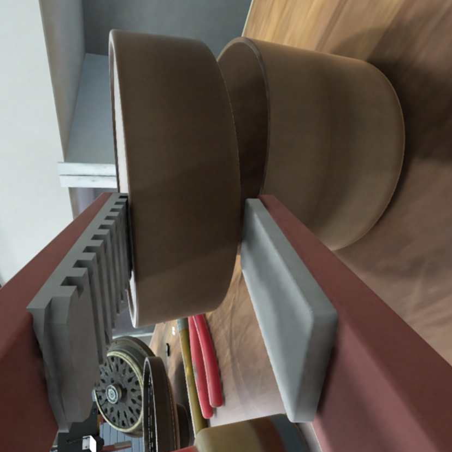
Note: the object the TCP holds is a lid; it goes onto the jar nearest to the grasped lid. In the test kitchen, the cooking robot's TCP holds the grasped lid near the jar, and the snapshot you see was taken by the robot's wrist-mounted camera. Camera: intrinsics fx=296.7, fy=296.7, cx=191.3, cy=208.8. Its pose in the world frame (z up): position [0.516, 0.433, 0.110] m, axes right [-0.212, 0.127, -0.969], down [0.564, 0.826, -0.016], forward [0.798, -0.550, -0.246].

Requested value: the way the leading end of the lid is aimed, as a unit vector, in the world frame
[-0.04, -0.09, -1.00]

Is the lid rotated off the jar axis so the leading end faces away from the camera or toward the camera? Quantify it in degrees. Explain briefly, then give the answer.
If it were straight, the lid would be seen about 77° from end-on
It's seen about 75° from end-on
Its back end leans 77 - 75 = 2° toward the camera, so its leading end points away from the camera
So: Away, 2°

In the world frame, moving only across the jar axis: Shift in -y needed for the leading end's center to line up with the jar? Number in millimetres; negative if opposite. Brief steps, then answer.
Move down in the image ≈ -13.1 mm, along [0.68, 0.73, 0.00]
Move away from the camera ≈ 23.0 mm, along [0.73, -0.68, 0.00]
y: -13.1 × 0.73 + 23.0 × -0.68 = -25.2 mm
So: 25.2

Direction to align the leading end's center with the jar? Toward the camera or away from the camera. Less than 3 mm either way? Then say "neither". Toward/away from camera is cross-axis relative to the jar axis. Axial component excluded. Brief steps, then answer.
Leading end at (187, 182), jar at (219, 153)
Gap along the axis ≈ 20.3 mm
Pushed straight on, it lands at (235, 184)
Its miss has a component of 18.5 px toward the camera
Scale that way ≈ 0.8 px/mm
Offset = 18.5 / 0.8 = 23.1 mm
So: Away

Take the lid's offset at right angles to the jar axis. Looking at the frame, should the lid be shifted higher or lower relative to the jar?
Higher

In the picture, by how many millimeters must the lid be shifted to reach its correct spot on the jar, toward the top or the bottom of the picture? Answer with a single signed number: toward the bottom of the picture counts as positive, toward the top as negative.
-13.1 mm

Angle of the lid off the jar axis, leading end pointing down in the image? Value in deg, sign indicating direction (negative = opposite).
-5

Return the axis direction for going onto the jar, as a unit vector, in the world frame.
[0.00, 0.00, -1.00]

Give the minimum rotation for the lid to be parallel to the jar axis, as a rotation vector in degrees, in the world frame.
[5, -2, 0]
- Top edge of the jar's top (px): (226, 43)
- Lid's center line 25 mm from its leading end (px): (121, 186)
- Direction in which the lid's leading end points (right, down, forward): [0.96, -0.08, 0.26]
